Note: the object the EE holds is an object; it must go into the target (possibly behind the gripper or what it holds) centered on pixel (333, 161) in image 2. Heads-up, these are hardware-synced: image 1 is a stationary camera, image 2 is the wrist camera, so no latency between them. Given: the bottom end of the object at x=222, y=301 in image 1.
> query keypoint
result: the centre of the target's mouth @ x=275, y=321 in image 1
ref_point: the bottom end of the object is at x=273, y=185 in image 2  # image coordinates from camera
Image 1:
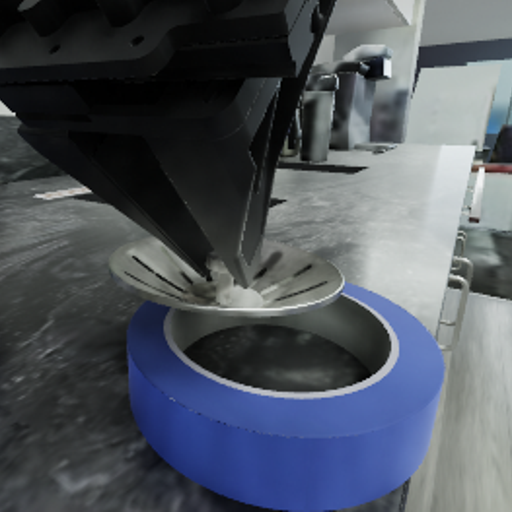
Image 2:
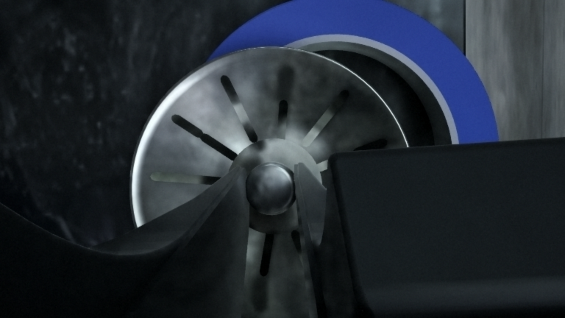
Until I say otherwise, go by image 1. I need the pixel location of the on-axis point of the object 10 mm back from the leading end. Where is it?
x=224, y=276

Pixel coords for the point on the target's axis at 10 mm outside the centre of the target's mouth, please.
x=277, y=296

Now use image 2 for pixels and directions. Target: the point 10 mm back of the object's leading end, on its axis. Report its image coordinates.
x=272, y=188

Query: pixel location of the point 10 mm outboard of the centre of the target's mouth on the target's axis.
x=334, y=165

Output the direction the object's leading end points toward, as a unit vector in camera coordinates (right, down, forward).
[0.03, -0.05, 1.00]

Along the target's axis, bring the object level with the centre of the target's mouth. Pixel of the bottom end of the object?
x=275, y=182

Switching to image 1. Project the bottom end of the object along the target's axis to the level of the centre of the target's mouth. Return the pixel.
x=221, y=313

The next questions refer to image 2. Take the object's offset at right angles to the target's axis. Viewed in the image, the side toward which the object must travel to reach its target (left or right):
Right

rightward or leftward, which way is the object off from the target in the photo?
leftward

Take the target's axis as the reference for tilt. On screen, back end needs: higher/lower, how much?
Lower, 4°

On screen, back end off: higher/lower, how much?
Higher, 4°

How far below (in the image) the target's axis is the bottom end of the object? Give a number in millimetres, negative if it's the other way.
+7.1
